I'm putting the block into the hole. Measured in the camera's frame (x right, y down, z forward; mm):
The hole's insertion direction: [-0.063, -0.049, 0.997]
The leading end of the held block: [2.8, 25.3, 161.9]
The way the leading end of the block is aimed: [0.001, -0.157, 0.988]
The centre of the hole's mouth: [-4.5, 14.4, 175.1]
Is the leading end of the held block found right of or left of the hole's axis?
right
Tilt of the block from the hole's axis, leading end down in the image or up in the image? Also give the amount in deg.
up, 6°
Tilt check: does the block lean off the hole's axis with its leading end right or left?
right
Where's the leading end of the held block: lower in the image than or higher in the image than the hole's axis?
lower
